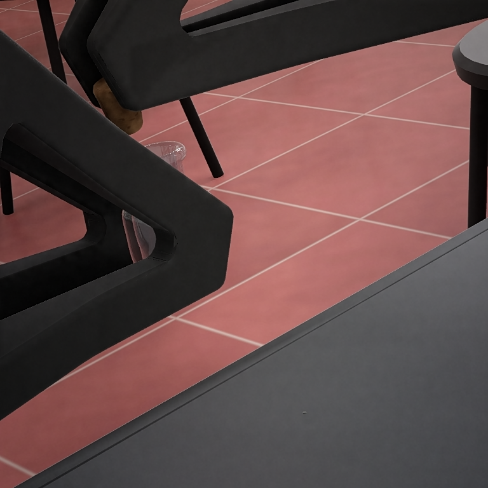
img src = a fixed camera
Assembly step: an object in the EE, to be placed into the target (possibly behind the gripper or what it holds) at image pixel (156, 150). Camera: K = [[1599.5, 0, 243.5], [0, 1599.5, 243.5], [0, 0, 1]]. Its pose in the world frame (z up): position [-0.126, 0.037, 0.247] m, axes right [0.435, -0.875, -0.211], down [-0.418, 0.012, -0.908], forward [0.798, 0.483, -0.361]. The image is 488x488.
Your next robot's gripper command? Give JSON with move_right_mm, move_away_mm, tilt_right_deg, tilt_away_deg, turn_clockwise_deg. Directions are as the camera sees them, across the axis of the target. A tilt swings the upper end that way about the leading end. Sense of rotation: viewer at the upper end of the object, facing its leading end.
{"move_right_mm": 3.8, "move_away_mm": 3.9, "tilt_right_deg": 2, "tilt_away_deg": 10, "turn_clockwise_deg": 0}
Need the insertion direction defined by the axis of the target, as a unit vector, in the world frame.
[0.00, 0.00, -1.00]
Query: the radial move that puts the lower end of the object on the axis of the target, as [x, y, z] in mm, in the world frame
[5.3, -1.0, 0.0]
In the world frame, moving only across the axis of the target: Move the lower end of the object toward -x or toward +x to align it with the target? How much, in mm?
5.3 mm +x
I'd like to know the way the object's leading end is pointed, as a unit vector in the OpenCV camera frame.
[0.21, 0.83, 0.51]
